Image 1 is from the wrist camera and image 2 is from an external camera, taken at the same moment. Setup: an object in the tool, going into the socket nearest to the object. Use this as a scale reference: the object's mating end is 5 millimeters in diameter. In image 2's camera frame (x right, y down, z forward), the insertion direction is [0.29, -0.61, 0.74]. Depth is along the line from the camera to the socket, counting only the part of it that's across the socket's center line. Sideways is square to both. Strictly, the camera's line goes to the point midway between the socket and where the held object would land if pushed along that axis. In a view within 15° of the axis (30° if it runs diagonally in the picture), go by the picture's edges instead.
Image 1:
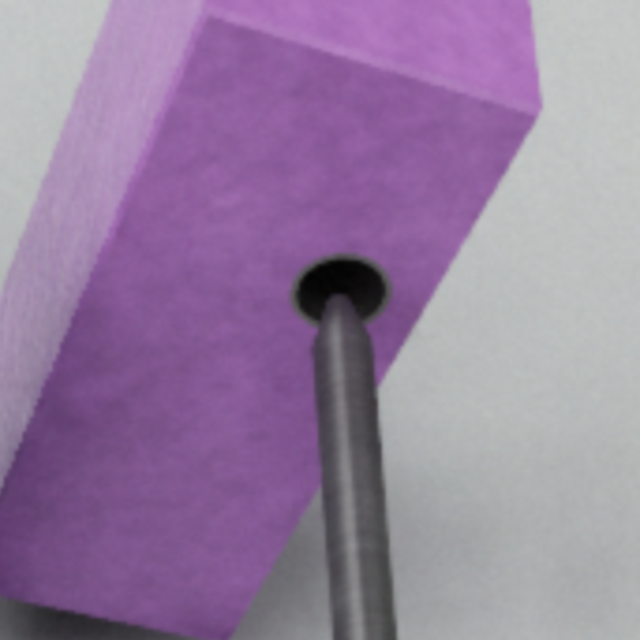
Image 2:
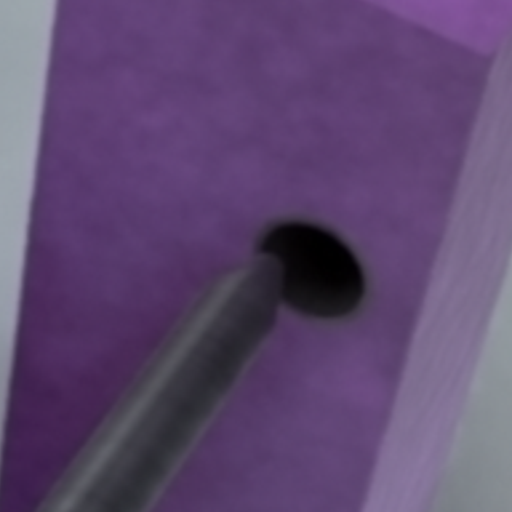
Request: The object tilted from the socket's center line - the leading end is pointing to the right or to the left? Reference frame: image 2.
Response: left
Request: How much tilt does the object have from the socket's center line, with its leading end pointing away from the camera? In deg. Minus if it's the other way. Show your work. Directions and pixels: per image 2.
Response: If it were straight, the object would be seen about 44° from end-on
It's seen about 46° from end-on
Its rear end leans 46 - 44 = 2° further from the camera, so its leading end points nearer to the camera
Answer: -2
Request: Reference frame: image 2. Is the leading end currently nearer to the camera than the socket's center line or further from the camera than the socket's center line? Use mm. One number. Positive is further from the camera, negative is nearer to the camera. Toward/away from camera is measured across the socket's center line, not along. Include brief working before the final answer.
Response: Image 2: leading end at (273, 261), socket at (312, 270)
Image 1: leading end at (338, 299), socket at (341, 292)
Let g be the gap along the axis, d the offset away from image 2's camera, and s the offset to the right in image 2
s ≈ -2.3 mm
In image 2 it looks 1.1 mm out along the axis: 0.69 g + 0.72 d + 0.01 s = 1.1
In image 1 it looks -0.2 mm across the axis (right is positive): -0.71 d + 0.71 s = -0.2
Solving: g = 3.7 mm, d = -2.0 mm
Answer: -2.0
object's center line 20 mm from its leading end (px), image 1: (354, 498)
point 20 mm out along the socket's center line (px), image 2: (167, 453)
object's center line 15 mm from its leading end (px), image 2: (166, 409)
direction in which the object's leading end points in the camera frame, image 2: [0.27, -0.66, 0.70]
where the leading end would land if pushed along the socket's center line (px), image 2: (297, 231)
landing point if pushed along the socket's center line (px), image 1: (336, 265)
